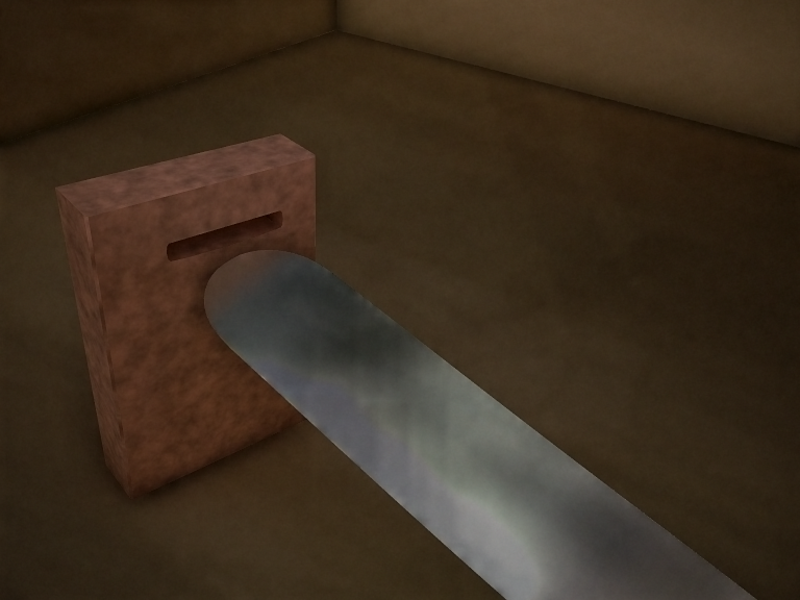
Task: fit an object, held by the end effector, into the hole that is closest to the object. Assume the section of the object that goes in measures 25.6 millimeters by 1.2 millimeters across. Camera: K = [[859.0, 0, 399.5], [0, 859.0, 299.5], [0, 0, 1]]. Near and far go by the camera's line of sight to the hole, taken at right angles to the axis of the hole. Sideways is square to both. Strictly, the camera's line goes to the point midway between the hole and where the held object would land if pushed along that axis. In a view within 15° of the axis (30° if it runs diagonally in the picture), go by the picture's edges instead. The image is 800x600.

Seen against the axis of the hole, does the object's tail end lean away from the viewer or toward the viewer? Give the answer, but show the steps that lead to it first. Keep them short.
If it were straight, the object would be seen about 40° from end-on
It's seen about 50° from end-on
Its tail end leans 50 - 40 = 10° away from the viewer, so its leading end points toward the viewer
Final answer: Away

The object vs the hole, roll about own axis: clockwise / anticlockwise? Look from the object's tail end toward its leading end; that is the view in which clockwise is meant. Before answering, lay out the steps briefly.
Across its leading end, its midline runs from (205, 276) to (248, 249)
Matched to the hole, that would run from (204, 271) to (248, 253)
So it's rolled about 14° anticlockwise
Final answer: Anticlockwise

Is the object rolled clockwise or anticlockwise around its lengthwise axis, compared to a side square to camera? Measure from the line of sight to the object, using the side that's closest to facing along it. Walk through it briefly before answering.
Across its leading end, its midline runs from (205, 276) to (248, 249)
Square to the camera, that would run from (209, 282) to (244, 242)
So it's rolled about 24° clockwise
Final answer: Clockwise
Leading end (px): (227, 262)
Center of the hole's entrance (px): (227, 236)
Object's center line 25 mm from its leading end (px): (298, 322)
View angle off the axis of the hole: 39 degrees
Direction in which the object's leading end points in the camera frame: [-0.70, -0.52, 0.49]
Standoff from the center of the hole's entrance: 3.2 mm
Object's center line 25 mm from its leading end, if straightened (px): (288, 314)
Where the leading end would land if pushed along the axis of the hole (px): (220, 256)
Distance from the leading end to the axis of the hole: 5.1 mm
